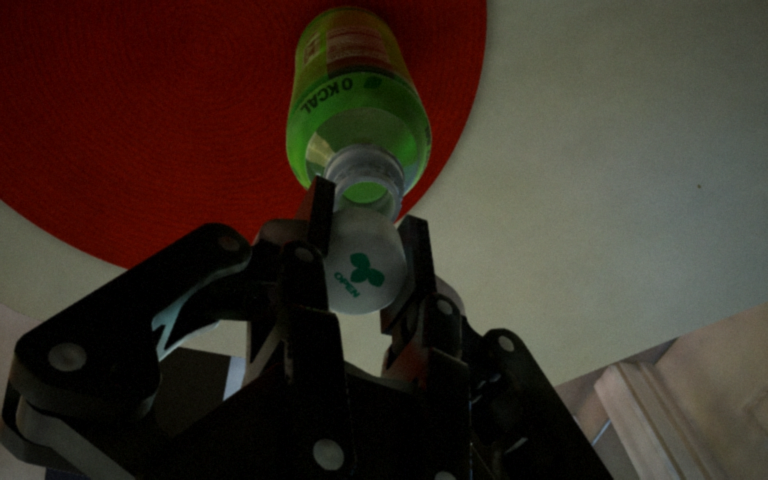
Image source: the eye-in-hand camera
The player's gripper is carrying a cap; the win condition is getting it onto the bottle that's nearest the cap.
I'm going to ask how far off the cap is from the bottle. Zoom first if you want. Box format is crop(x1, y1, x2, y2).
crop(220, 100, 460, 340)
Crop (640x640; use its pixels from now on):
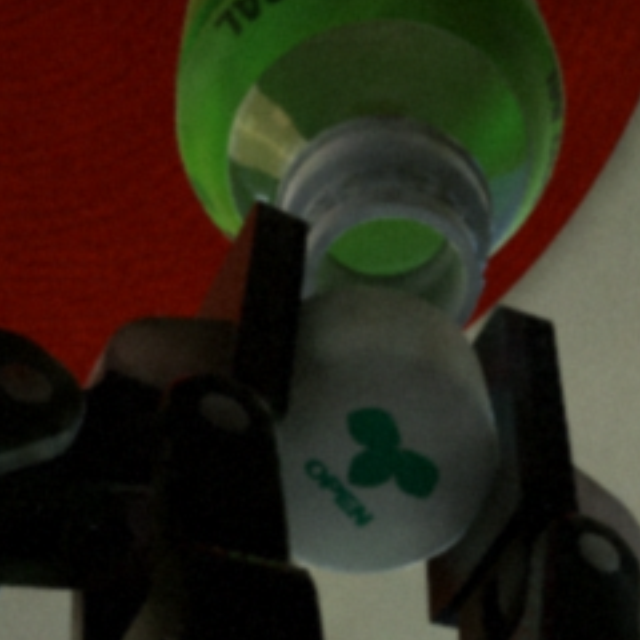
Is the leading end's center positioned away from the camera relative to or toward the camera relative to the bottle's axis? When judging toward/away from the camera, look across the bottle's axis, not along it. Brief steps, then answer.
Leading end at (359, 394), bottle at (391, 285)
Gap along the axis ≈ 33.5 mm
Pushed straight on, it lands at (348, 263)
Its miss has a component of 25.8 px toward the camera
Scale that way ≈ 6.38 px/mm
Offset = 25.8 / 6.38 = 4.0 mm
Answer: Toward
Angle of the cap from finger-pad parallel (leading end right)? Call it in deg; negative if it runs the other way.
0
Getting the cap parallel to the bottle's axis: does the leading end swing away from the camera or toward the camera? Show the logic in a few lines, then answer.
If it were straight, the cap would be seen about 33° from end-on
It's seen about 30° from end-on
Its rear end leans 33 - 30 = 3° toward the camera, so its leading end points away from the camera
Answer: Toward
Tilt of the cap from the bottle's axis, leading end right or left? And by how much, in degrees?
Left, 1°
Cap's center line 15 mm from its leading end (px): (367, 460)
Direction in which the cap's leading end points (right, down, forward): [-0.10, -0.48, 0.87]
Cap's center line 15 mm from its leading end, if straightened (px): (364, 466)
